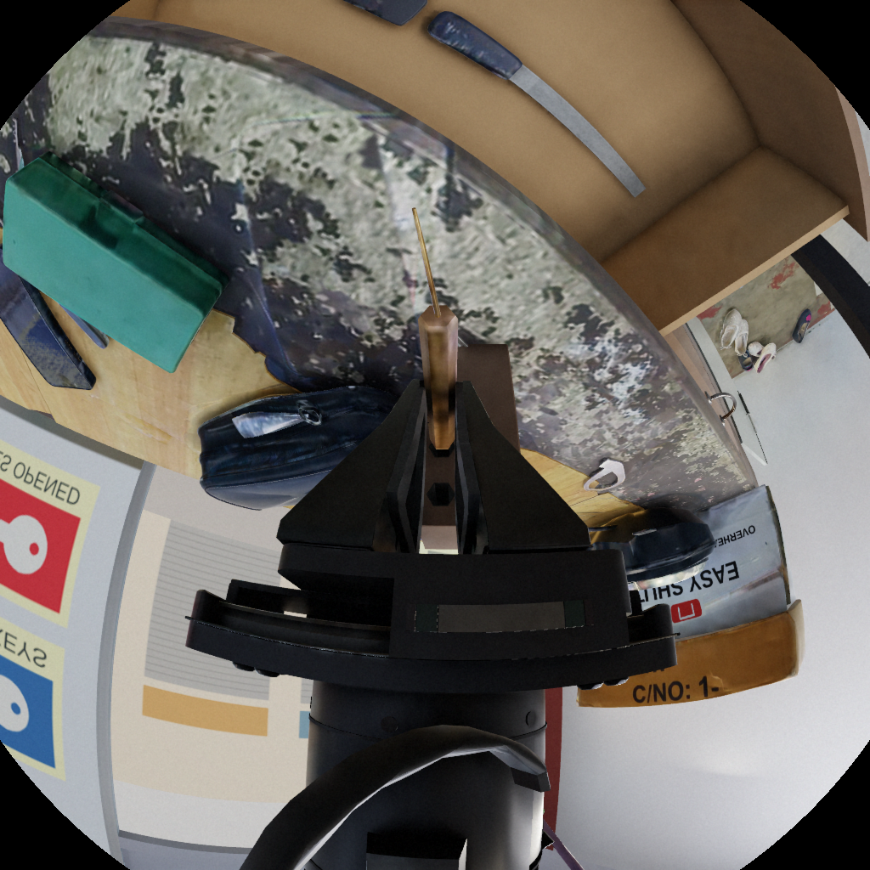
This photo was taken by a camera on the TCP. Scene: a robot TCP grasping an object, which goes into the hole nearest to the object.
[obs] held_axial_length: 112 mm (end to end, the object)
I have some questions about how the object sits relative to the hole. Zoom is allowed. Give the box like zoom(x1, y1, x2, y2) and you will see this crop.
zoom(370, 380, 490, 500)
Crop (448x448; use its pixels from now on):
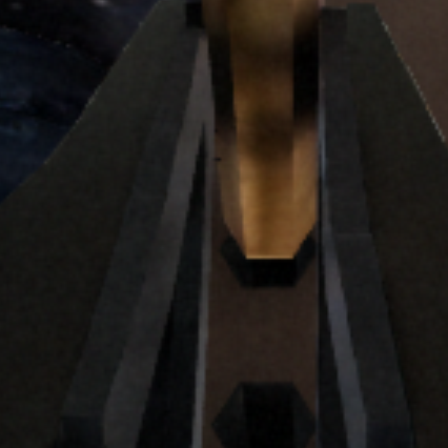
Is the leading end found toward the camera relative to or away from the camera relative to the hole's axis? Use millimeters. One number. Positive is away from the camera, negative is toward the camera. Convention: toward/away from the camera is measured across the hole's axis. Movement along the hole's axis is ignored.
-2
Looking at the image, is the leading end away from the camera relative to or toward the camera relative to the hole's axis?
Toward
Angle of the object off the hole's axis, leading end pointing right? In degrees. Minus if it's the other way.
-1
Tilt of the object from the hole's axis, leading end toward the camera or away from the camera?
Away
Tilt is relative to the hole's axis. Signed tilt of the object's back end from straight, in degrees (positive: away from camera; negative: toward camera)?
-5°
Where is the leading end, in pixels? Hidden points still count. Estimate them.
(270, 226)
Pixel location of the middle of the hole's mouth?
(269, 249)
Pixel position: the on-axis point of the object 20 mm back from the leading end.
(266, 146)
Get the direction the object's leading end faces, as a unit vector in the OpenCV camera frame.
[0.04, 0.45, 0.89]
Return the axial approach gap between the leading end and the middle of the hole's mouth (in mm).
10 mm
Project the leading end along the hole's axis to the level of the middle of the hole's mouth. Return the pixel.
(273, 265)
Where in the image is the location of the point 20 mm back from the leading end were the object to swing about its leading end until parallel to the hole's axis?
(262, 133)
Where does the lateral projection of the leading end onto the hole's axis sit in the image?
(265, 209)
